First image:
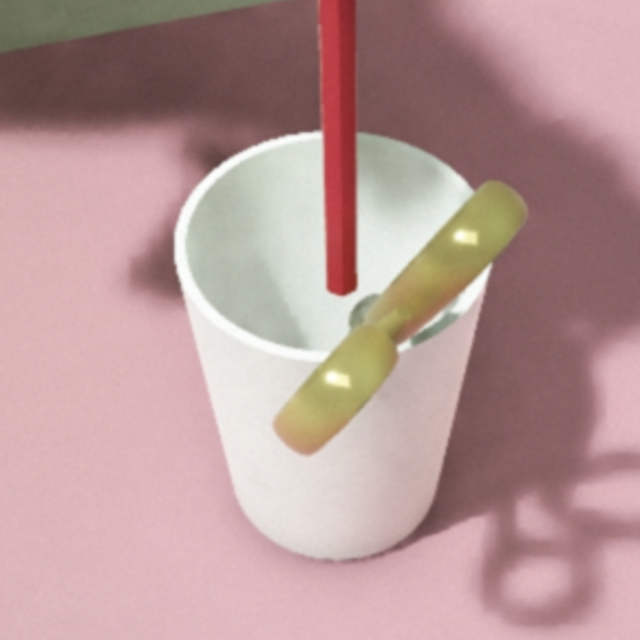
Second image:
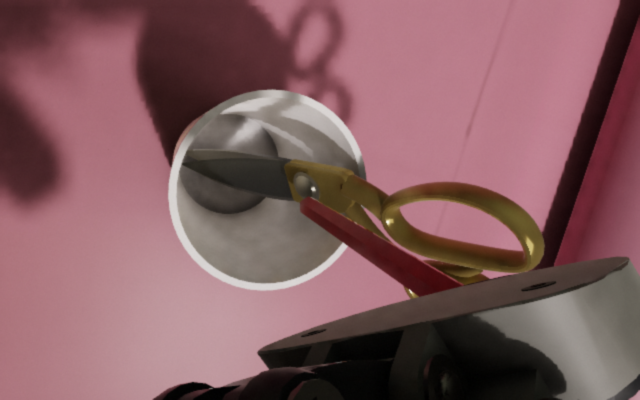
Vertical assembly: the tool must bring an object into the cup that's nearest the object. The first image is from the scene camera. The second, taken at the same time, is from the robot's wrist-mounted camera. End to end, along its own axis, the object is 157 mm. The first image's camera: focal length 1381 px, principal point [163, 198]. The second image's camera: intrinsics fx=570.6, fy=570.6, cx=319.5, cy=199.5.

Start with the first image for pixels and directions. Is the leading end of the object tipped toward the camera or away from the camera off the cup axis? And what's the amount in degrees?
Toward, 1°
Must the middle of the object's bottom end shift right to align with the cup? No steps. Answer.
No
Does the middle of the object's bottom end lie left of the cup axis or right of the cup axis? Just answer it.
Right
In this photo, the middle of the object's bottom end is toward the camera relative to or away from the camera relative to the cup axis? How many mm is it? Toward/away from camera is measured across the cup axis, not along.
Toward, 16.5 mm
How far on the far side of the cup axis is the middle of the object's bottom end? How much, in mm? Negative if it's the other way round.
-16.5
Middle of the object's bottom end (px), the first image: [341, 284]
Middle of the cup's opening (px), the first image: [331, 238]
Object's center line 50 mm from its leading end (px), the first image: [339, 135]
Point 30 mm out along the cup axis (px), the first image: [329, 154]
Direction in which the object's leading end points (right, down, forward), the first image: [0.10, 0.73, 0.68]
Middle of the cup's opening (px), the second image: [272, 192]
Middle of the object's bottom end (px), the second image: [308, 206]
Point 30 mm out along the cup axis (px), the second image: [291, 205]
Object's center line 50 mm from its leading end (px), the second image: [349, 232]
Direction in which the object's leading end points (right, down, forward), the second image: [-0.29, -0.16, 0.94]
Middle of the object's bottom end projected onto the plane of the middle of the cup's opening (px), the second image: [308, 206]
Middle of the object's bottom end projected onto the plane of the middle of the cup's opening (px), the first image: [341, 285]
